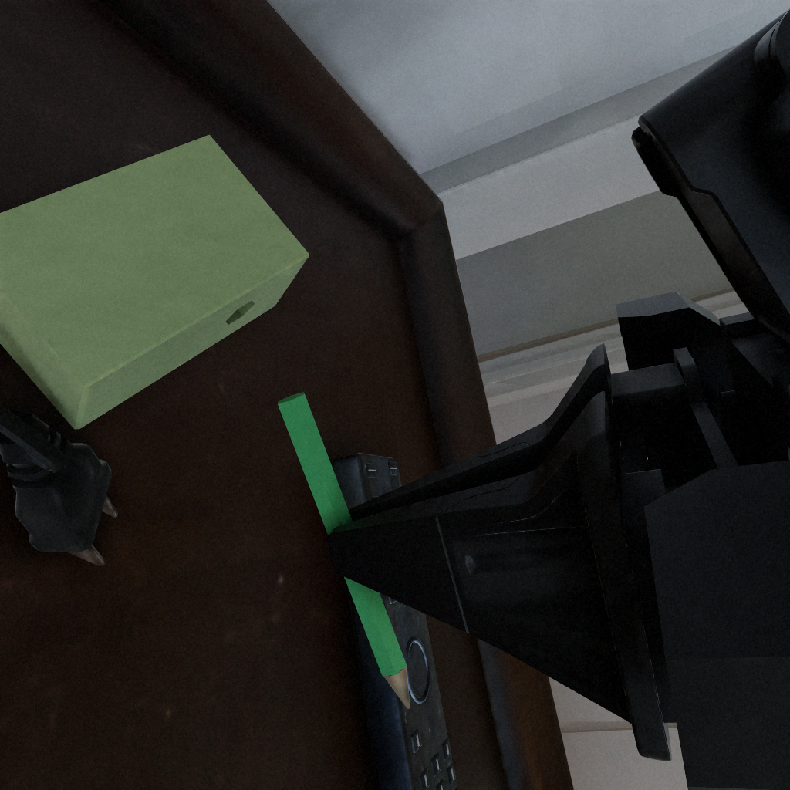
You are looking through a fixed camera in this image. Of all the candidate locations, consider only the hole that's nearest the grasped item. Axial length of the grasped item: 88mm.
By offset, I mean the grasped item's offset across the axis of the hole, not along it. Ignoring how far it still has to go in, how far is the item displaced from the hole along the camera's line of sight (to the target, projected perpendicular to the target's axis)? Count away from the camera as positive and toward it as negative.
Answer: +11.5 mm
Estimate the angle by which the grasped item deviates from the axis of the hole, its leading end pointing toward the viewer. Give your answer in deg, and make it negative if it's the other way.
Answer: +11
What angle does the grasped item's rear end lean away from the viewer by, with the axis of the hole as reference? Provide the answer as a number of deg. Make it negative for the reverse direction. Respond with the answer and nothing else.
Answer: +11
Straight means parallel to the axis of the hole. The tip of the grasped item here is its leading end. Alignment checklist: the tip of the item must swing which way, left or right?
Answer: left
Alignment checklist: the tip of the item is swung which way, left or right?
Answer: right
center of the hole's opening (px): [240, 312]
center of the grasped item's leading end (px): [290, 397]
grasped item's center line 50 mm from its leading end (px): [360, 580]
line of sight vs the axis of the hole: 78°
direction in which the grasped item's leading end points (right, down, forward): [-0.32, -0.93, -0.18]
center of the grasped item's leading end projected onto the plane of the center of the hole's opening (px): [234, 330]
